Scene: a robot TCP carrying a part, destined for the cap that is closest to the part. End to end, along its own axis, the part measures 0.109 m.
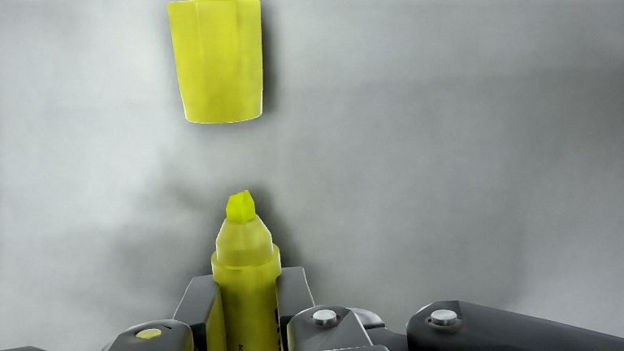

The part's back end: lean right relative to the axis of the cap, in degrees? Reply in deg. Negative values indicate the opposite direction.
1.3
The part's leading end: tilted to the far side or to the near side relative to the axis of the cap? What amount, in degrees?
Far side, 1.2 deg
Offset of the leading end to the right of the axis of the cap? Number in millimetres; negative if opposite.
2
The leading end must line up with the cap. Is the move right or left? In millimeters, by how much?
Left, 2 mm
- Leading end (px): x=239, y=189
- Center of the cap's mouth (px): x=224, y=116
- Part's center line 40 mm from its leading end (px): x=256, y=343
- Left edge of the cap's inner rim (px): x=189, y=118
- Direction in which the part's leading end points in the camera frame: [-0.06, -0.96, -0.28]
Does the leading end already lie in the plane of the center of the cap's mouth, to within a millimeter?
No
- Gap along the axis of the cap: 17 mm
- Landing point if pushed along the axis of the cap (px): x=233, y=115
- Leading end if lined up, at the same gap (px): x=231, y=189
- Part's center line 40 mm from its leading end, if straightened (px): x=252, y=341
